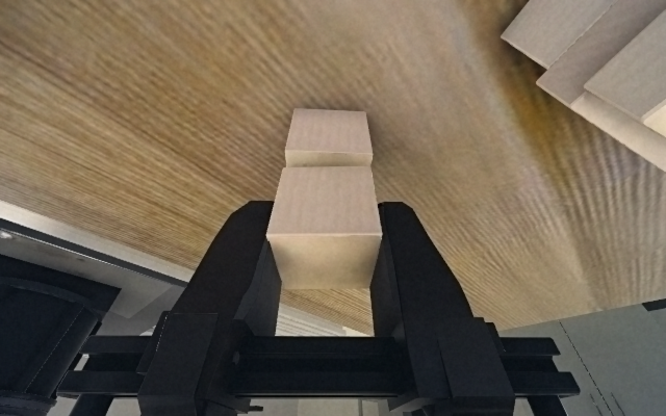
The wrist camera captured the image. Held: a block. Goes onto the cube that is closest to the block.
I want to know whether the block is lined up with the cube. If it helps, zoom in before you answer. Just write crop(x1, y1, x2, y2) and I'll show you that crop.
crop(200, 140, 380, 320)
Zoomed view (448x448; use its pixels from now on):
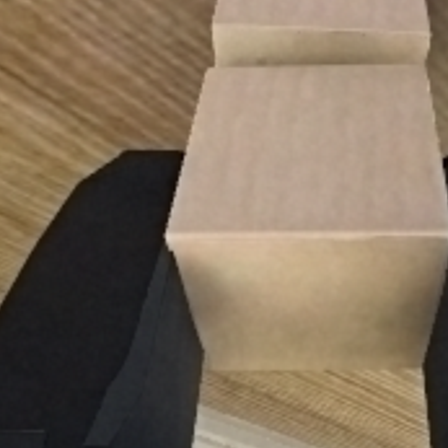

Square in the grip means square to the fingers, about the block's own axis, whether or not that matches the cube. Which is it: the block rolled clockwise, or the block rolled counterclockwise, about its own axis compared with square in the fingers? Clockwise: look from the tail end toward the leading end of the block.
Counterclockwise

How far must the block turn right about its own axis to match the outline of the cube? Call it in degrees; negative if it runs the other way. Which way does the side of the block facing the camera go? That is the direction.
4

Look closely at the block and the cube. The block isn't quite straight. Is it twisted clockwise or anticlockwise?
anticlockwise

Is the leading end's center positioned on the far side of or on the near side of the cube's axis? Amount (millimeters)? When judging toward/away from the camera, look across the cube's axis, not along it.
Far side, 1.8 mm

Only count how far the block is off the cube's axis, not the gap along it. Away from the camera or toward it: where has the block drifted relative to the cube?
Away from it
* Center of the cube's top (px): [319, 112]
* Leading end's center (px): [319, 140]
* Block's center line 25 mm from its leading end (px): [316, 284]
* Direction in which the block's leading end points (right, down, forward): [0.00, -0.73, 0.69]
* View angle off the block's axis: 44°
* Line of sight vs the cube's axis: 43°
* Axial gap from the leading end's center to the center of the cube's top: 4.3 mm
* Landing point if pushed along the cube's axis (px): [319, 121]
